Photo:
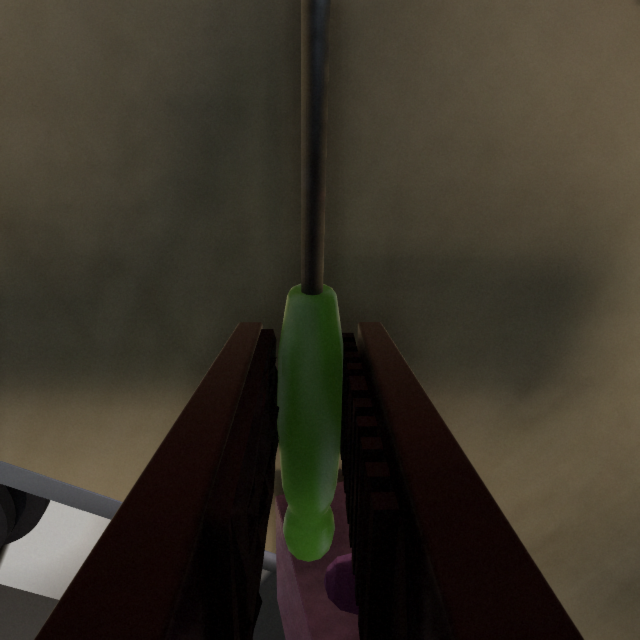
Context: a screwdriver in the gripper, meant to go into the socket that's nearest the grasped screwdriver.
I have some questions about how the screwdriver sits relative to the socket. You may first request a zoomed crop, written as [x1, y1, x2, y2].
[190, 360, 470, 640]
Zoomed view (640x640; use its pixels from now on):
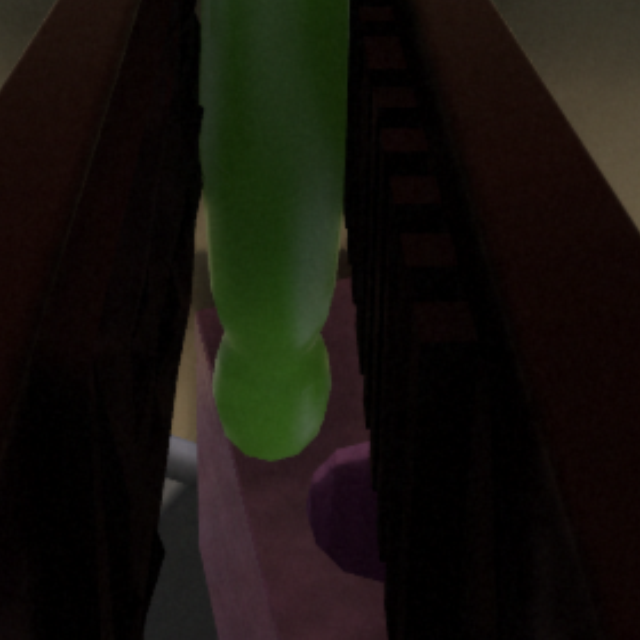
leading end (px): (271, 416)
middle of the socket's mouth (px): (375, 507)
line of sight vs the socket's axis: 31.1°
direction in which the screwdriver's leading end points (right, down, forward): [-0.02, 0.88, 0.48]
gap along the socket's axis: 10.0 mm
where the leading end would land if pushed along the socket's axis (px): (268, 484)
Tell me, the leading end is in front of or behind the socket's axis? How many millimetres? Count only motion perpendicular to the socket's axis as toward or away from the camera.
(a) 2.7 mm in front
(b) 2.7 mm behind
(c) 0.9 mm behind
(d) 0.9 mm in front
c
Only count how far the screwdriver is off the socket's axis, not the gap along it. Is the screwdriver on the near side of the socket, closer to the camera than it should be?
No
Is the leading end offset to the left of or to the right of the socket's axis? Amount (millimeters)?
10.0 mm left
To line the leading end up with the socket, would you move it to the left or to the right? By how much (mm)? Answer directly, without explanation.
10.0 mm right
